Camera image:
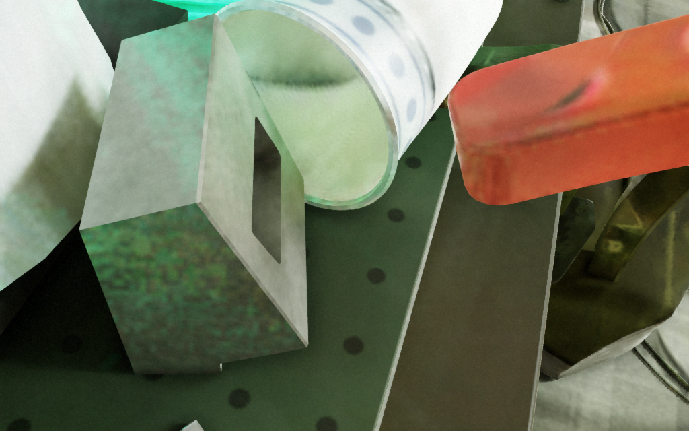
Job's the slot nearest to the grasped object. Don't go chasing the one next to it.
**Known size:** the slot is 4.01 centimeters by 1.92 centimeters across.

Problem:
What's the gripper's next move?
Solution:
Turn the grasped object 13 degrees counterclockwise, as seen from its back end. Move the grasped object 0.06 cm to the near side. Then guide it straight in.
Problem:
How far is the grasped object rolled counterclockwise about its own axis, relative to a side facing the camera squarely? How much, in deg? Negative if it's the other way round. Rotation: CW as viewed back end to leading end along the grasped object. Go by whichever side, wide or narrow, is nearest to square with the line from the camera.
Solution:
35
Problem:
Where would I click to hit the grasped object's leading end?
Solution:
(454, 143)
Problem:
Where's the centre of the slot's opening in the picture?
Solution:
(267, 188)
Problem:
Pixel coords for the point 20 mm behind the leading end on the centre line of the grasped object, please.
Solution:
(537, 124)
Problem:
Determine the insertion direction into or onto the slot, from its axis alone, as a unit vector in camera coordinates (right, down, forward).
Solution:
[-0.96, 0.21, 0.19]
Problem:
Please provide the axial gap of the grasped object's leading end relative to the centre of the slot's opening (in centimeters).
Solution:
4.87 cm
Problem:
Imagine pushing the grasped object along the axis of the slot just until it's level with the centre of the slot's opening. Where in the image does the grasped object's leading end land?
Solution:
(267, 187)
